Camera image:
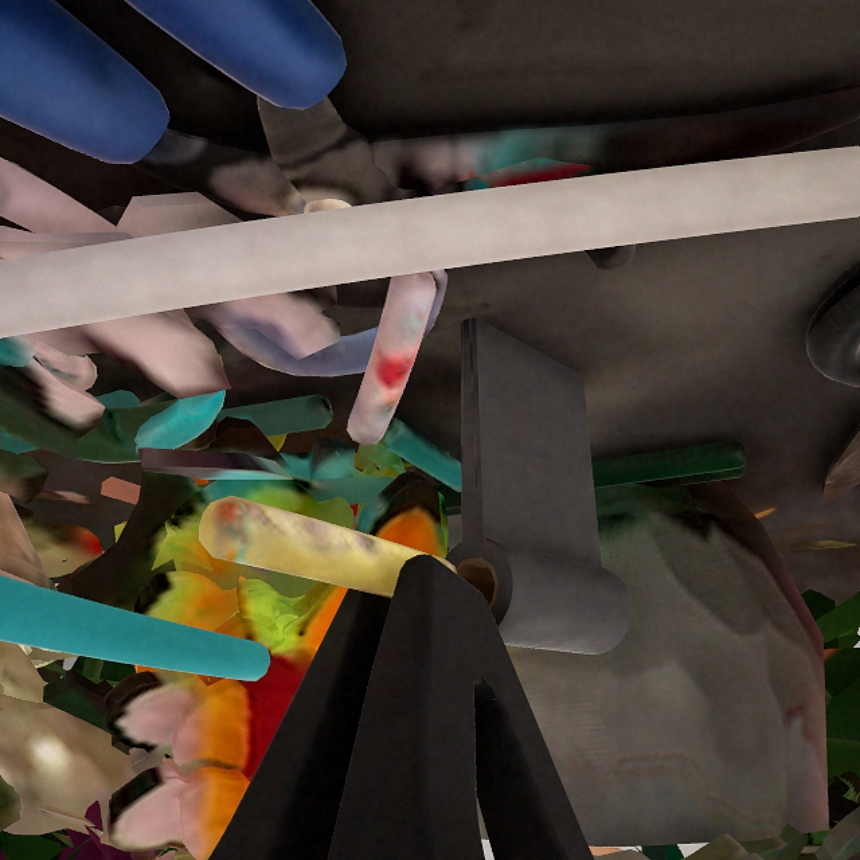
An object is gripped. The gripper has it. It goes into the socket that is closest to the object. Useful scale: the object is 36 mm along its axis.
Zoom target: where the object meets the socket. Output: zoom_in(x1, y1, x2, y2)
zoom_in(260, 340, 620, 700)
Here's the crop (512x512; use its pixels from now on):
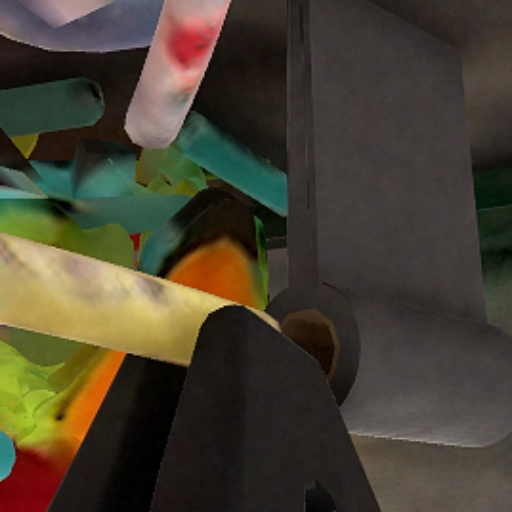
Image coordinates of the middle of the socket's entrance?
[302, 352]
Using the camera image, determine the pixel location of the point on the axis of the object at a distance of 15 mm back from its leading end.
[147, 318]
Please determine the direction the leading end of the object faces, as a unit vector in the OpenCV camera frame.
[0.67, 0.30, 0.67]
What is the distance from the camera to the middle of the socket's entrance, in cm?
11.5 cm
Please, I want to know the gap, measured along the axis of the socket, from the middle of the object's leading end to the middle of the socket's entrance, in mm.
7.0 mm
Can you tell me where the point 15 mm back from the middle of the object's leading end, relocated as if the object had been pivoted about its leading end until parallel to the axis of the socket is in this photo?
[147, 328]
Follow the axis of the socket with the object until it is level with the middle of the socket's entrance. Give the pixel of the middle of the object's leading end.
[317, 358]
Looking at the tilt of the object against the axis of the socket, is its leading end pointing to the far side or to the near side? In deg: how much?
Near side, 1°
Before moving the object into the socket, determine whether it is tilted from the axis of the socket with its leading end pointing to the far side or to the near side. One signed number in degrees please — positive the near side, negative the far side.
+1
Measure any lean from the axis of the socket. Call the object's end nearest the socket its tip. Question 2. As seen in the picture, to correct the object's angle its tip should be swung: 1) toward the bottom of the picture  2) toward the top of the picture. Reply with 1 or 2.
2
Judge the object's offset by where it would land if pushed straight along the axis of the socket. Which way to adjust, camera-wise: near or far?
Far.
